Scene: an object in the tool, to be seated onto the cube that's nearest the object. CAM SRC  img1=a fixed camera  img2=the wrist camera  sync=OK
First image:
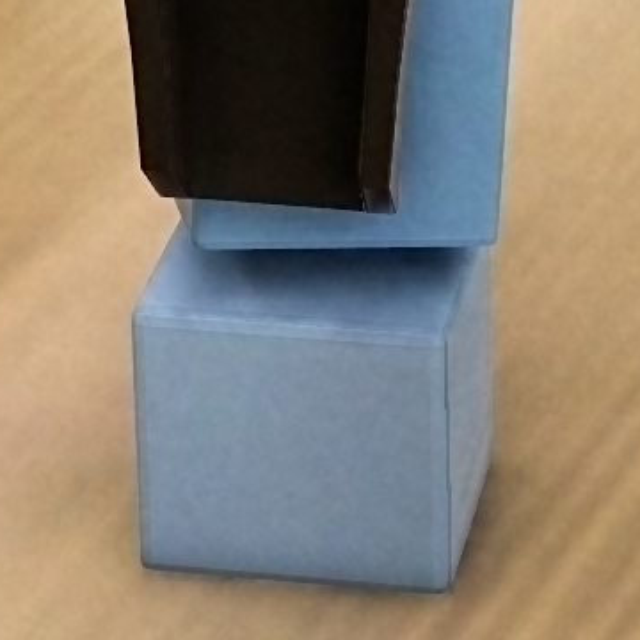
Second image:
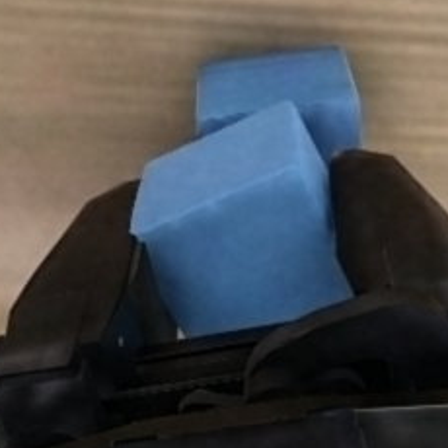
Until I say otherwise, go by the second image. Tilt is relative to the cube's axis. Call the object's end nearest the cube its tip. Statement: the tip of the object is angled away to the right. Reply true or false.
true
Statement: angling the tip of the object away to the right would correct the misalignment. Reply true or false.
false
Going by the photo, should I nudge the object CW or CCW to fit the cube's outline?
Nudge it 21° CW.
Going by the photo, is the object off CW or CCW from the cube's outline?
It's off 21° CCW.
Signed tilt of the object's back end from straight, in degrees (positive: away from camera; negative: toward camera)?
-3°
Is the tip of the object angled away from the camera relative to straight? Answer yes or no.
yes
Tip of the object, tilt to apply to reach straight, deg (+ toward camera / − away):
3°
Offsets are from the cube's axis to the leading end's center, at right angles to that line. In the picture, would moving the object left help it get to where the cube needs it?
No
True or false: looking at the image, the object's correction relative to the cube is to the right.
True
